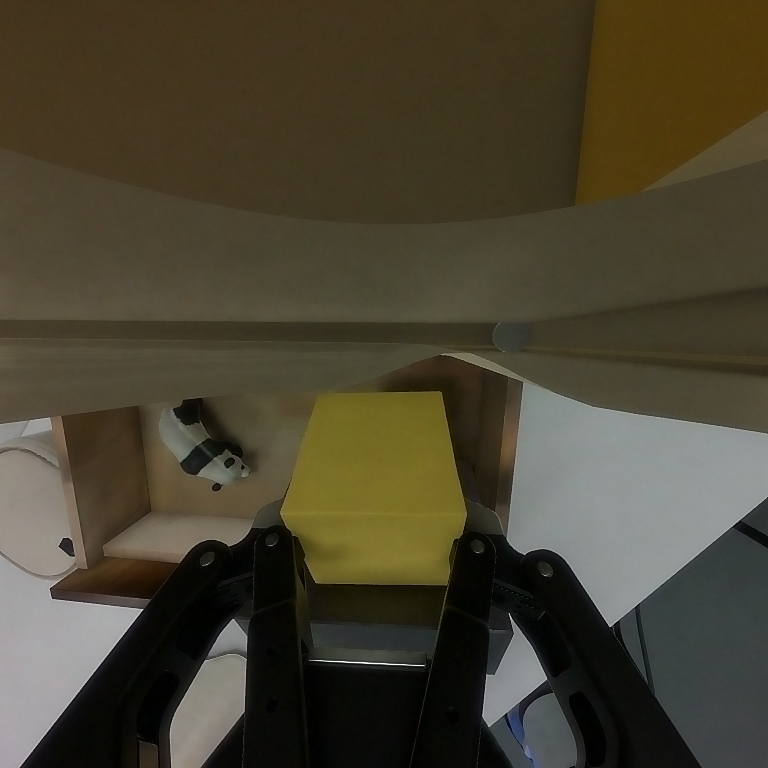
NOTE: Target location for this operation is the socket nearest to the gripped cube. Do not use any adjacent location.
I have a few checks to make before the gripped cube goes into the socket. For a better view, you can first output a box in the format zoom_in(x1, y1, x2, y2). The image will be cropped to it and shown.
zoom_in(220, 330, 540, 650)
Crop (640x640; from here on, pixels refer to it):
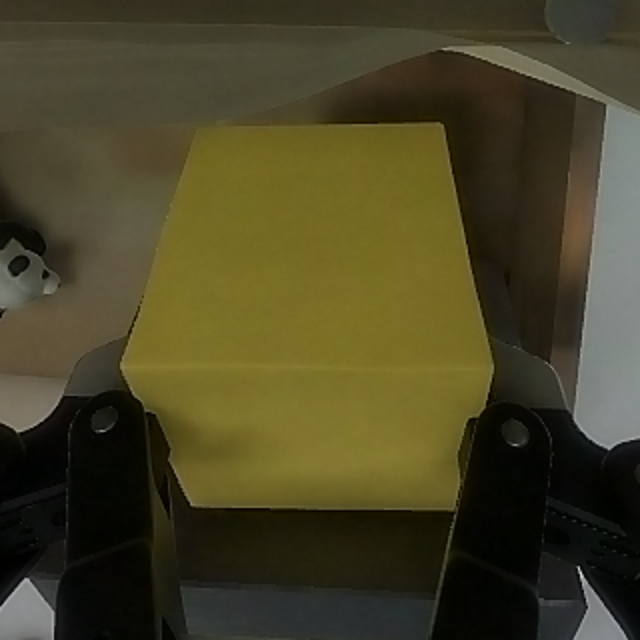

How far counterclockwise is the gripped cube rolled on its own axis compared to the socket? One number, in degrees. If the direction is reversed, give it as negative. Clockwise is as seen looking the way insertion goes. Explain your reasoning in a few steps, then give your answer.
Across its leading end, its midline runs from (214, 376) to (441, 376)
Matched to the socket, that would run from (215, 373) to (441, 379)
So it's rolled about 2° counterclockwise
=> 2

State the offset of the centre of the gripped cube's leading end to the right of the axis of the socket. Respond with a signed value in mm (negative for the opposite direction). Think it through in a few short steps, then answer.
Leading end at (327, 376), socket at (337, 382)
Gap along the axis ≈ 2.9 mm
Pushed straight in, it lands at (327, 383)
Its miss has a component of 9.8 px left
Scale that way ≈ 3.79 px/mm
Offset = 9.8 / 3.79 = 2.6 mm
=> -2.6

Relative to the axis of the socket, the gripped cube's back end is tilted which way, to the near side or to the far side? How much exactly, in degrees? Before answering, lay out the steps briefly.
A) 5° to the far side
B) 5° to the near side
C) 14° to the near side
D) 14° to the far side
Leading end at (327, 376)
50 mm back along its center line: (315, 253)
If it were straight, that would be at (315, 237)
The difference has a component of 16.1 px to the near side
At about 3.43 px/mm, that's 16.1 / 3.43 = 4.7 mm
Its back end leans asin(4.7 / 50) = 5° that way, so its leading end points to the far side
=> B

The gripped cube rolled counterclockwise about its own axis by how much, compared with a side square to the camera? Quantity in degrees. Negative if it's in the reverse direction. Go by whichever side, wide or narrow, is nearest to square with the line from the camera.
-7
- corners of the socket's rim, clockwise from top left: (243, 286), (442, 289), (474, 522), (192, 510)
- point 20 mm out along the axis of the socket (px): (333, 334)
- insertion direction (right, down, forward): [0.05, 0.85, 0.53]
